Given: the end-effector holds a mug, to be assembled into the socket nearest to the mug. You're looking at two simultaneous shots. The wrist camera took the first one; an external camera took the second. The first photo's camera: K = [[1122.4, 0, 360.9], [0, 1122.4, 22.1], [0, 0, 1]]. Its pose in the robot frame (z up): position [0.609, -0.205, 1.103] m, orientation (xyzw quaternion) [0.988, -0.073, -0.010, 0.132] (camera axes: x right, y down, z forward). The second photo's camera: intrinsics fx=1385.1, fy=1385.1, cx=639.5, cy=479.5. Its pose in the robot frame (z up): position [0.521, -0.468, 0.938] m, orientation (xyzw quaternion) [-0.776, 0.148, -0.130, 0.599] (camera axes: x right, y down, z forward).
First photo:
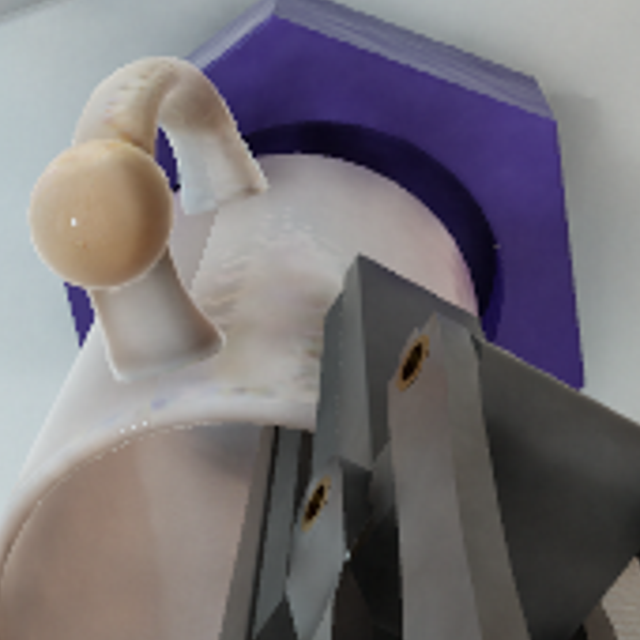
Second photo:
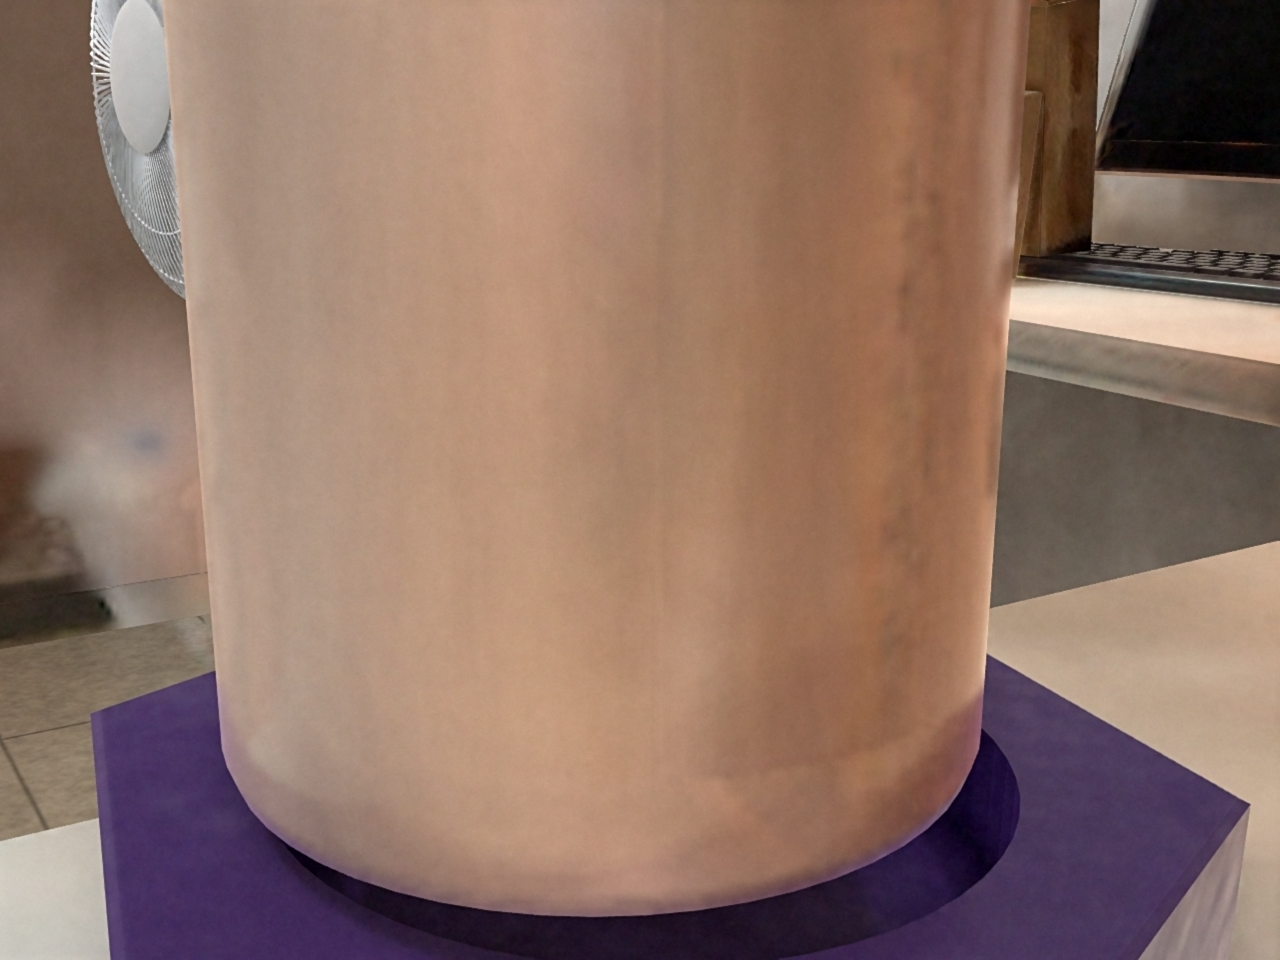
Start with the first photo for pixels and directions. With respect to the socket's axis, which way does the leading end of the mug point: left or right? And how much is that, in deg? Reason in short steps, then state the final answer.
Leading end at (297, 314)
30 mm back along its center line: (285, 389)
If it were straight, that would be at (289, 390)
The difference has a component of 3.3 px left
At about 4.89 px/mm, that's 3.3 / 4.89 = 0.7 mm
Its back end leans asin(0.7 / 30) = 1° that way, so its leading end points right
Answer: 1° right
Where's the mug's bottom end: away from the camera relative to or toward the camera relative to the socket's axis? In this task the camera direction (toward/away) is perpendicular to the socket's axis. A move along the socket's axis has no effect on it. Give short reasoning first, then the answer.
The first photo: leading end at (297, 314), socket at (320, 293)
The second photo: leading end at (603, 728), socket at (641, 751)
Let g be the gap along the axis, d the offset away from the first photo's camera, and s the offset to the right in the first photo
s ≈ -5.0 mm
In the first photo it looks 5.1 mm out along the axis: 0.48 g + 0.88 d + 0.02 s = 5.1
In the second photo it looks 2.5 mm out along the axis: 0.9 g - 0.42 d + 0.07 s = 2.5
Solving: g = 4.7 mm, d = 3.3 mm
Answer: away
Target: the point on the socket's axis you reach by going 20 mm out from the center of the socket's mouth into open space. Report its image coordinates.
(317, 339)
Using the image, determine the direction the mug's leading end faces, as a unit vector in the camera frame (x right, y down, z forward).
[0.02, -0.26, 0.97]
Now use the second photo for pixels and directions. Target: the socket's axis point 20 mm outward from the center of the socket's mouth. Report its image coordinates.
(646, 588)
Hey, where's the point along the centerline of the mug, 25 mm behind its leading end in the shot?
(602, 515)
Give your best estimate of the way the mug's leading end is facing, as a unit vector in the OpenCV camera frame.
[0.00, 0.97, 0.25]
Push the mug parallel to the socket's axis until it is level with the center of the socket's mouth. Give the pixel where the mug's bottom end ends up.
(603, 766)
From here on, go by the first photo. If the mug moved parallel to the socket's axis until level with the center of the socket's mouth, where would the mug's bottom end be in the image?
(298, 304)
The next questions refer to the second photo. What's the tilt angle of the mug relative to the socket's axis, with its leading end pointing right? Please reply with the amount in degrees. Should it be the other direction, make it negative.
1
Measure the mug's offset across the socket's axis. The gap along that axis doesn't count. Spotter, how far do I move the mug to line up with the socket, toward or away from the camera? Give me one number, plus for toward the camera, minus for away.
-4.1 mm
